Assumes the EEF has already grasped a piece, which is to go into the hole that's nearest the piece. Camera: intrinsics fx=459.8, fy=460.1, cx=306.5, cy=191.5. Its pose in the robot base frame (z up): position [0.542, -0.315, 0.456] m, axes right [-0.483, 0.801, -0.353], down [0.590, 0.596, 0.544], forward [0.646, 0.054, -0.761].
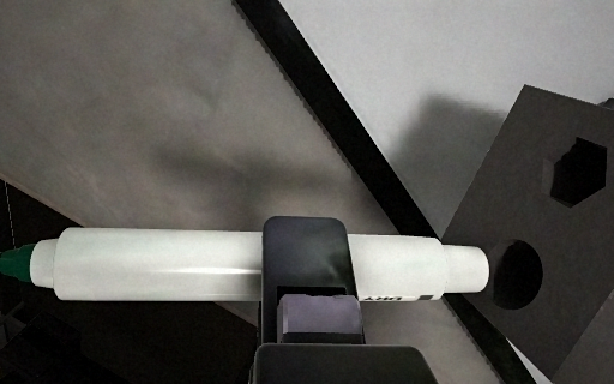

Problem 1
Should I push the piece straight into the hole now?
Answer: Not yet. Tilt the piece's tail end 11 degrees toward the top of the picture and 17 degrees toward the viewer, pivoting on its leading end. Then guide it straight in.

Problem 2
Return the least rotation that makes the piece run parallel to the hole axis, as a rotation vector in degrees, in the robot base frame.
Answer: [-2, -11, -18]

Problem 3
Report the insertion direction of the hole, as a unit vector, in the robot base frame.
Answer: [0.00, 0.86, -0.51]

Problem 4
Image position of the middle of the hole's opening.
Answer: (510, 273)

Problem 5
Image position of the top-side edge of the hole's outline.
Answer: (517, 239)

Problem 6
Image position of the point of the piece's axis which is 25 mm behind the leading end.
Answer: (397, 268)

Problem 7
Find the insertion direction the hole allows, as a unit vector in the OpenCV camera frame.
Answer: [0.87, 0.24, 0.43]

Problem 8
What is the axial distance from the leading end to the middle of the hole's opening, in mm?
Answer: 14.1 mm

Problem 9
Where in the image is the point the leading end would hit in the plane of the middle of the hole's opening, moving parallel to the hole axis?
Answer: (510, 276)
